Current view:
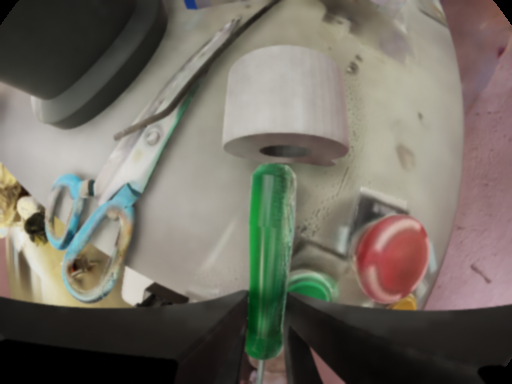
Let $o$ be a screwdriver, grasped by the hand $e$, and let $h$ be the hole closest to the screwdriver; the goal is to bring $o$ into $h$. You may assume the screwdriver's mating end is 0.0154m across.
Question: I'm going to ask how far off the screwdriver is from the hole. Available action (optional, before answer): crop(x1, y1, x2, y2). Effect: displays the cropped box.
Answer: crop(150, 110, 360, 320)
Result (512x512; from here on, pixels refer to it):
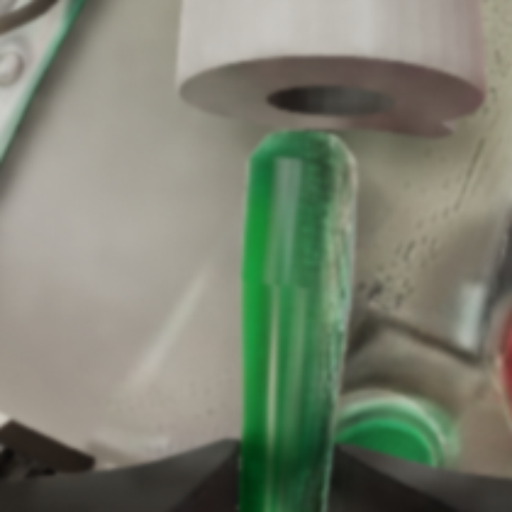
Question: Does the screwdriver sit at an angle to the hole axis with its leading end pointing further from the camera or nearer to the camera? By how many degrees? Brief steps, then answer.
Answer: Leading end at (303, 132)
50 mm back along its center line: (284, 473)
If it were straight, that would be at (286, 473)
The difference has a component of 0.2 px further from the camera
At about 3.05 px/mm, that's 0.2 / 3.05 = 0.1 mm
Its rear end leans asin(0.1 / 50) = 0° that way
So: 0 degrees
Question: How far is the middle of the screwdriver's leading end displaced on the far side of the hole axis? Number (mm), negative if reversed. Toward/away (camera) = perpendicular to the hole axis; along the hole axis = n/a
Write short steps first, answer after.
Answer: Leading end at (303, 132), hole at (331, 102)
Gap along the axis ≈ 4.6 mm
Pushed straight in, it lands at (304, 100)
Its miss has a component of 1.6 px nearer to the camera
Scale that way ≈ 1.62 px/mm
Offset = 1.6 / 1.62 = 1.0 mm
So: -1.0
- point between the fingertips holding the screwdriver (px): (283, 477)
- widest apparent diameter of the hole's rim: 129 px
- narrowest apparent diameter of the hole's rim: 30 px
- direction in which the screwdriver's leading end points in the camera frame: [0.05, -1.00, 0.03]
